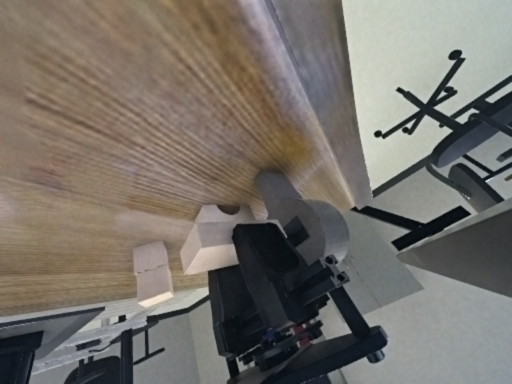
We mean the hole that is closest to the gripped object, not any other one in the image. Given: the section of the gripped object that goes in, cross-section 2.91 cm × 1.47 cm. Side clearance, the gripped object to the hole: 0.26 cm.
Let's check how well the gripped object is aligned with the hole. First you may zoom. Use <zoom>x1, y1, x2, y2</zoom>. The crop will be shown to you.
<zoom>170, 120, 370, 320</zoom>
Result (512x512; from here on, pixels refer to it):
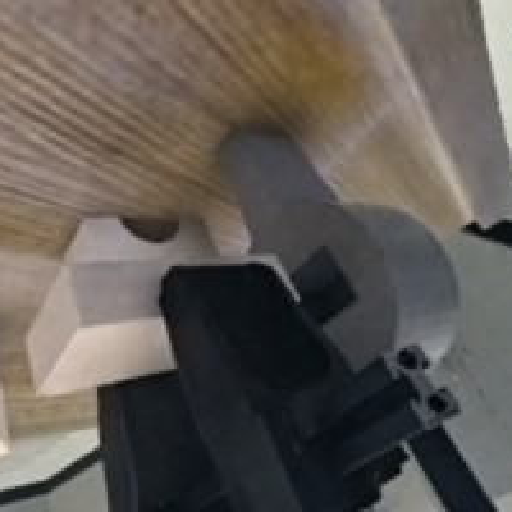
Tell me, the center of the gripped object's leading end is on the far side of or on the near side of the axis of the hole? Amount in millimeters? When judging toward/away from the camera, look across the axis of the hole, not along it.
5 mm to the near side
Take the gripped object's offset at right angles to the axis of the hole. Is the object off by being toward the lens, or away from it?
Toward the lens, 5 mm.
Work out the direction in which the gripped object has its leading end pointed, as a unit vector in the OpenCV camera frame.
[0.77, 0.06, 0.63]
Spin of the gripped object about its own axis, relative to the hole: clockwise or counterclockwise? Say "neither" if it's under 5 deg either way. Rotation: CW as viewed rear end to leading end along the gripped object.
neither
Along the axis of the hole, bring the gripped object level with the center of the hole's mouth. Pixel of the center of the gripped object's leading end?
(318, 297)
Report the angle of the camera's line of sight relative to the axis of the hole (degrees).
41.0
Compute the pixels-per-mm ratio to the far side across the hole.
2.3
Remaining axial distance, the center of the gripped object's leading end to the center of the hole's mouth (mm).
26 mm
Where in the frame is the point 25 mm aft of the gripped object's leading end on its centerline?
(188, 315)
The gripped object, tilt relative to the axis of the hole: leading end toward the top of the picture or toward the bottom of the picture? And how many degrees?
0.1 deg up
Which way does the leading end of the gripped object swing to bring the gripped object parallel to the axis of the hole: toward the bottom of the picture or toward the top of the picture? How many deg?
0.1 deg down
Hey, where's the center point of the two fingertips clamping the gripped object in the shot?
(169, 307)
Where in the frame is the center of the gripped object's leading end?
(259, 305)
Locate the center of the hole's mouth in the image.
(306, 298)
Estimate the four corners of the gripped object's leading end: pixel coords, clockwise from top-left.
(275, 253), (302, 298), (244, 354), (223, 310)
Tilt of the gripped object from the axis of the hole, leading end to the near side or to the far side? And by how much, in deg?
0.2 deg to the far side
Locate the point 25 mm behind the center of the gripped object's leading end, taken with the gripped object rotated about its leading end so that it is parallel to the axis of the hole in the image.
(187, 314)
